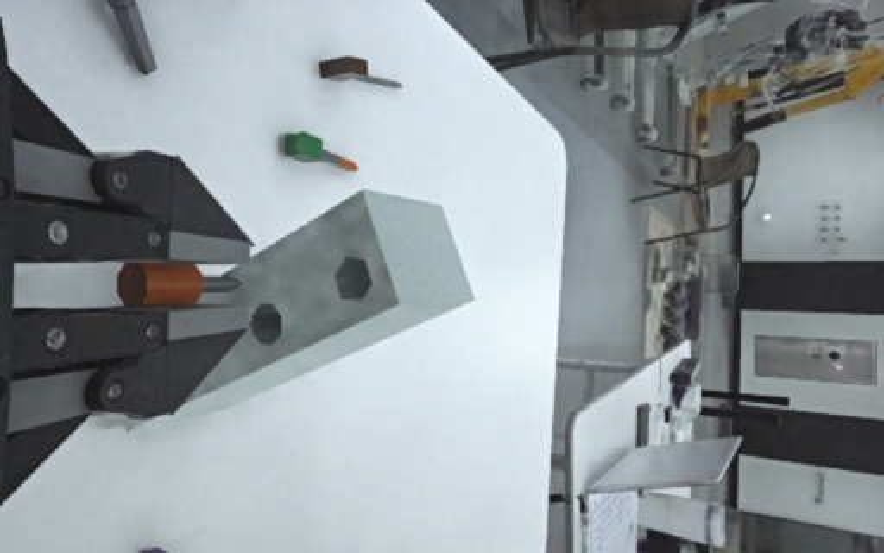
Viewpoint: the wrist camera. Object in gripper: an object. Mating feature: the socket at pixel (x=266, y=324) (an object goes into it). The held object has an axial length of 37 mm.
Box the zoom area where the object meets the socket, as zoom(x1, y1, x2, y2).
zoom(90, 120, 360, 390)
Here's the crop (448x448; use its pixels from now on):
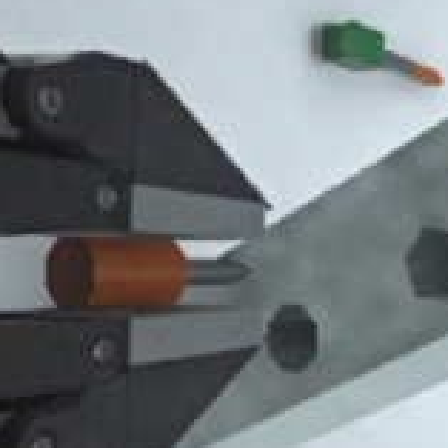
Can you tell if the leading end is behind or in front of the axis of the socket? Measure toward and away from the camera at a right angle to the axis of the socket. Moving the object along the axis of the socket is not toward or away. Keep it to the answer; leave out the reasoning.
behind
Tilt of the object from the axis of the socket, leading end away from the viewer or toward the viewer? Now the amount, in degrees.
away, 3.4°
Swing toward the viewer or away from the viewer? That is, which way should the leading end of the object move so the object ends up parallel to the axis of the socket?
toward
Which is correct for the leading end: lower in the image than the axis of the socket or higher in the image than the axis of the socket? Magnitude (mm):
higher, 13 mm
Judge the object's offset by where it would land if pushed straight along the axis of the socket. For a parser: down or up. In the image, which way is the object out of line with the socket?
up
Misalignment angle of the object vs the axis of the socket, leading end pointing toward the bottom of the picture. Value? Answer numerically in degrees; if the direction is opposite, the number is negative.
-0.2
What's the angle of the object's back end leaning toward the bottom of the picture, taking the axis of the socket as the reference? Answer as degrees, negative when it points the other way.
0.2
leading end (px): [247, 271]
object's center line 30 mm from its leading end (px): [107, 272]
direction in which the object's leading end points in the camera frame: [0.46, 0.01, 0.89]
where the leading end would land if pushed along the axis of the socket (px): [279, 271]
